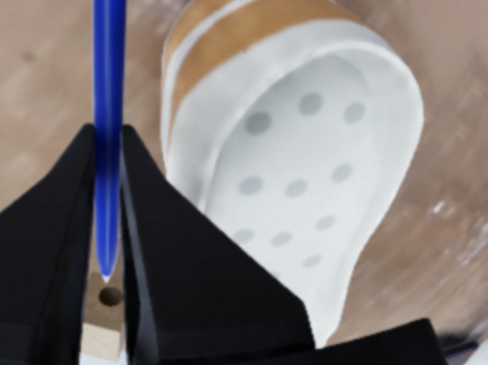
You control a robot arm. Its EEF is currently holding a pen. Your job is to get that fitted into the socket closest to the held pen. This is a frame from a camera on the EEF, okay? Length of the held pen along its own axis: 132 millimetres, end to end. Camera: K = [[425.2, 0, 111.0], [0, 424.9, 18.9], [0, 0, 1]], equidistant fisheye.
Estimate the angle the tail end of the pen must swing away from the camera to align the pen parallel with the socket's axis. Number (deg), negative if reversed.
-1
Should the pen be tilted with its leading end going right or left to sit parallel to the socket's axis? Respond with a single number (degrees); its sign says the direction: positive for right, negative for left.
0
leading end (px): (106, 281)
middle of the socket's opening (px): (110, 296)
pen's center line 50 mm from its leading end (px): (107, 197)
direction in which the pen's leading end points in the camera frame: [-0.01, 0.92, 0.39]
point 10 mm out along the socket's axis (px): (111, 285)
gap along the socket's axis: 15.2 mm
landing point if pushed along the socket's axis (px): (106, 299)
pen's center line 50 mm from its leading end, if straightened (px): (108, 199)
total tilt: 1°
